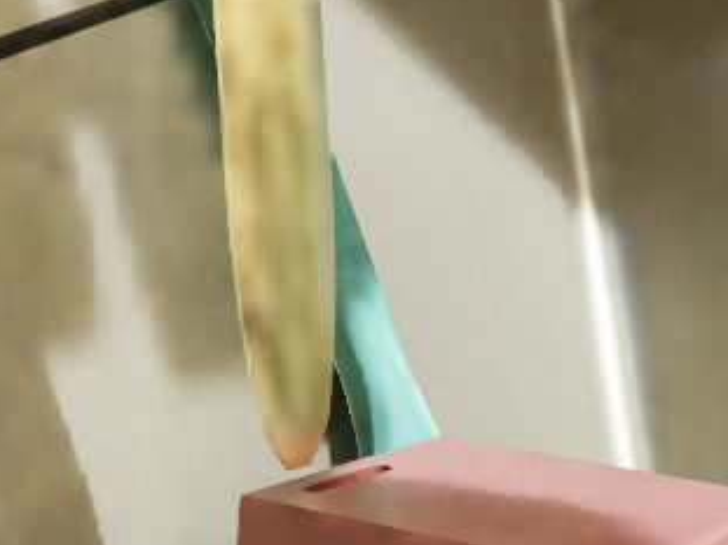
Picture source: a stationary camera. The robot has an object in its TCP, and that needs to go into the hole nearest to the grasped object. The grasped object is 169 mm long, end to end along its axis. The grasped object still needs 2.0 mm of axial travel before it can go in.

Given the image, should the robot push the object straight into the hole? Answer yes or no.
No. Swing the object's back end 7° to the right and 8° toward the viewer, pivoting on its leading end. Move the object 5 mm to the right and 6 mm away from the viewer. Then slide it straight in.
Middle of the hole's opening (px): (348, 478)
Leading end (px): (298, 468)
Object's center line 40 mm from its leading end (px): (276, 54)
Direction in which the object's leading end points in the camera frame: [0.05, 1.00, 0.05]
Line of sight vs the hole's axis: 77°
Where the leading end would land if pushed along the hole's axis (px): (297, 488)
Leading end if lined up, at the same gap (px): (350, 459)
